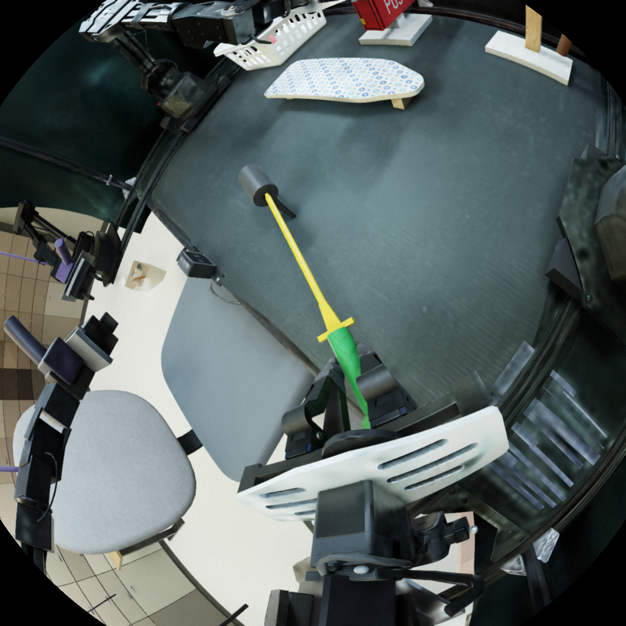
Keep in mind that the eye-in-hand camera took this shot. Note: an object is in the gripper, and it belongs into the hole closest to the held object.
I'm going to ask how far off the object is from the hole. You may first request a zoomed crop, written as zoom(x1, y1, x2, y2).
zoom(210, 150, 310, 250)
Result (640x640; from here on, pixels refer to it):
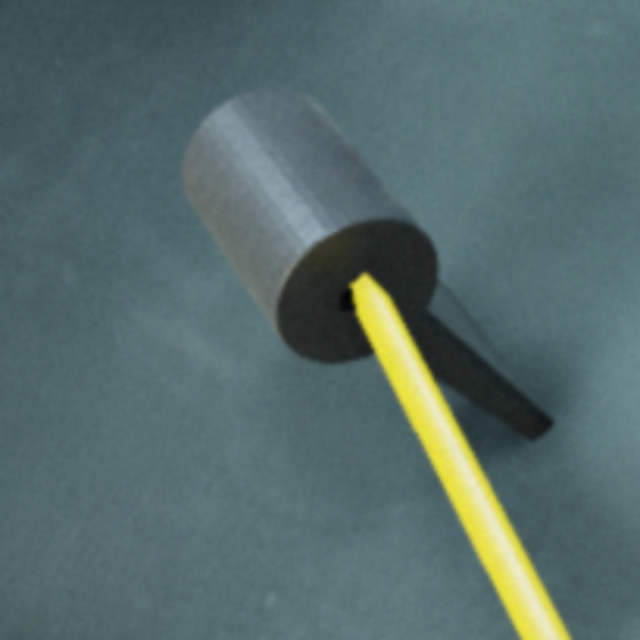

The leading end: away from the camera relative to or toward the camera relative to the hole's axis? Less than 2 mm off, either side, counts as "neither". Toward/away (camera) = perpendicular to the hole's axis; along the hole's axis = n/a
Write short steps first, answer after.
Leading end at (358, 279), hole at (358, 293)
Gap along the axis ≈ 4.1 mm
Pushed straight in, it lands at (349, 267)
Its miss has a component of 26.7 px toward the camera
Scale that way ≈ 4.1 px/mm
Offset = 26.7 / 4.1 = 6.5 mm
Final answer: Toward

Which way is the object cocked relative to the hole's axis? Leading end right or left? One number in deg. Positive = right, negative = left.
+6

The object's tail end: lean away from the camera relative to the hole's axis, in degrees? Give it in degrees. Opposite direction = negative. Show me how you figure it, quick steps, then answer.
Leading end at (358, 279)
50 mm back along its center line: (462, 476)
If it were straight, that would be at (485, 451)
The difference has a component of 7.9 px away from the camera
At about 4.11 px/mm, that's 7.9 / 4.11 = 1.9 mm
Its tail end leans asin(1.9 / 50) = 2° that way, so its leading end points toward the camera
Final answer: +2
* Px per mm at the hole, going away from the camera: 4.0
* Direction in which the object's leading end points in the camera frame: [-0.42, -0.86, 0.29]
